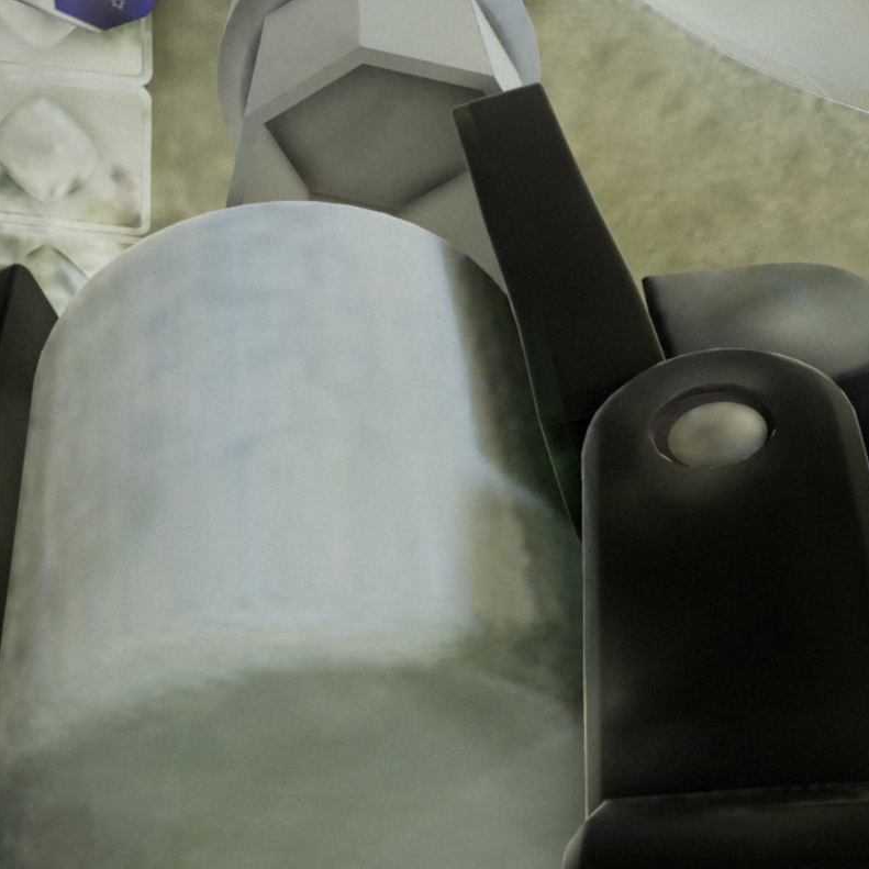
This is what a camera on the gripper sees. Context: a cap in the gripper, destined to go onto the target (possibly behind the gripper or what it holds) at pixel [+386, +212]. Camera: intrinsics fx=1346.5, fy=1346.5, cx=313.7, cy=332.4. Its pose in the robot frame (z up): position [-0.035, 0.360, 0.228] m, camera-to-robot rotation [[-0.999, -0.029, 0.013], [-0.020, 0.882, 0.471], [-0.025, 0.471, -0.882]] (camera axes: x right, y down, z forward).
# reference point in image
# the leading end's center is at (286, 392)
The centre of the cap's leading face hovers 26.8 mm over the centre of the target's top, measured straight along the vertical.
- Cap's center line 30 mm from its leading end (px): (305, 744)
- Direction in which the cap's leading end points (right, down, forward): [-0.05, -0.60, 0.80]
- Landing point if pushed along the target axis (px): (299, 240)
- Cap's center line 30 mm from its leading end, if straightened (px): (261, 684)
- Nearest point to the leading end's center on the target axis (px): (394, 360)
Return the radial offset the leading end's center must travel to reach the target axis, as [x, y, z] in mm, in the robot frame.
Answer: [-7.6, -2.9, 0.0]
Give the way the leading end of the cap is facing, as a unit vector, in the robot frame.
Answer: [0.08, -0.15, -0.99]
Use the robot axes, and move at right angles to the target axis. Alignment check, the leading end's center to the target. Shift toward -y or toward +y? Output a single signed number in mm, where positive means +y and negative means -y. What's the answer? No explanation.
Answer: -2.9
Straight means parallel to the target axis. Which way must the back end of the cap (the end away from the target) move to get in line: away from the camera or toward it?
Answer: Toward it
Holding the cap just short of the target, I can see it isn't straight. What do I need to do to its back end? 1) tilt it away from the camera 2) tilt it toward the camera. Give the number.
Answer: 2
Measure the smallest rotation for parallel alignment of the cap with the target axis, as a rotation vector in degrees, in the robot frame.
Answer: [9, 5, 0]
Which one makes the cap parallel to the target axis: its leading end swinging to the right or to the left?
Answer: Right
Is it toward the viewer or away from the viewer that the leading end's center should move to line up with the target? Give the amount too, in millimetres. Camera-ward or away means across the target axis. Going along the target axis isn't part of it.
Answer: Toward, 2.8 mm
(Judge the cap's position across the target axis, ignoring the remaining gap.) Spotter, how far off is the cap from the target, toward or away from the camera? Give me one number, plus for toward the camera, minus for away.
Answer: -2.8 mm
